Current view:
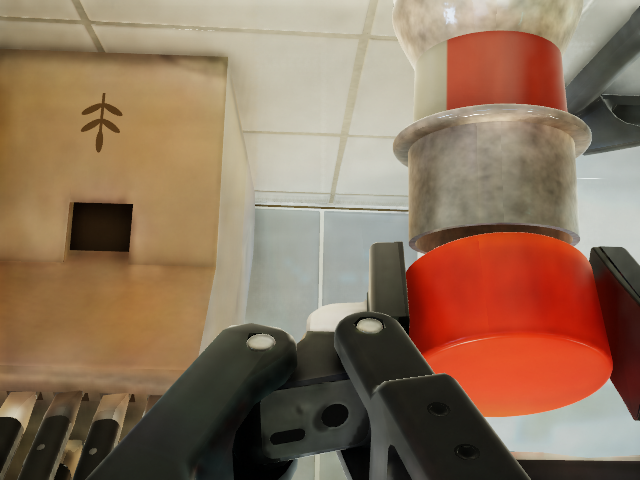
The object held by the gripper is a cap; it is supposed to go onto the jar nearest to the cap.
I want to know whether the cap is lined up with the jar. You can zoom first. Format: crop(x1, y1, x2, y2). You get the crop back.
crop(290, 90, 600, 400)
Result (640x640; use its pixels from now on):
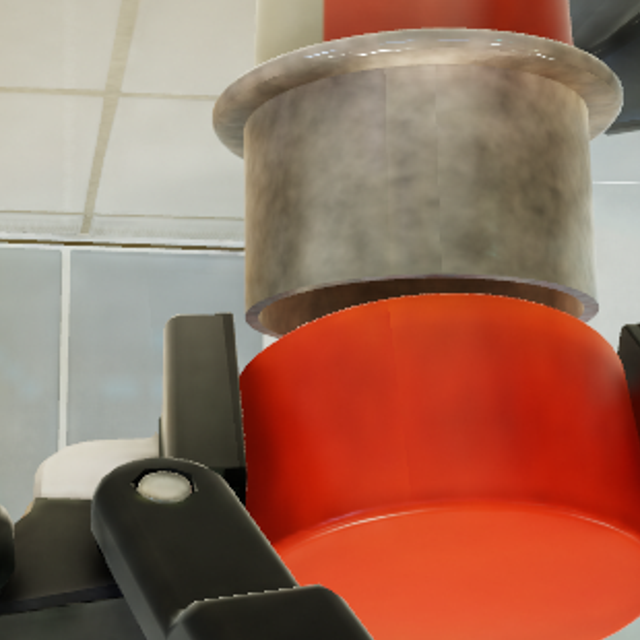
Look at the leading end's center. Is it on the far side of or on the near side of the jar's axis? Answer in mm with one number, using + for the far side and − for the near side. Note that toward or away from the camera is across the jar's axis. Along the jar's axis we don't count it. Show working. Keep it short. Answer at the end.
Leading end at (420, 402), jar at (417, 316)
Gap along the axis ≈ 9.0 mm
Pushed straight on, it lands at (418, 322)
Its miss has a component of 5.9 px to the far side
Scale that way ≈ 2.0 px/mm
Offset = 5.9 / 2.0 = 3.0 mm
=> 3.0
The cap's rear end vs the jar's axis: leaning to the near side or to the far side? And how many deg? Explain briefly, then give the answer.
If it were straight, the cap would be seen about 80° from end-on
It's seen about 59° from end-on
Its rear end leans 80 - 59 = 21° to the near side, so its leading end points to the far side
=> 21° to the near side
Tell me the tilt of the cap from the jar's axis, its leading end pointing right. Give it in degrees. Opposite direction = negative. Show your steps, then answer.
Leading end at (420, 402)
20 mm back along its center line: (442, 569)
If it were straight, that would be at (426, 587)
The difference has a component of 16.1 px right
At about 9.83 px/mm, that's 16.1 / 9.83 = 1.6 mm
Its rear end leans asin(1.6 / 20) = 5° that way, so its leading end points left
=> -5
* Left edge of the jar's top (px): (244, 321)
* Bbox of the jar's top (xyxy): [244, 273, 598, 351]
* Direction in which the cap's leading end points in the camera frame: [0.02, -0.82, 0.57]
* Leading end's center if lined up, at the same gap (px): (420, 397)
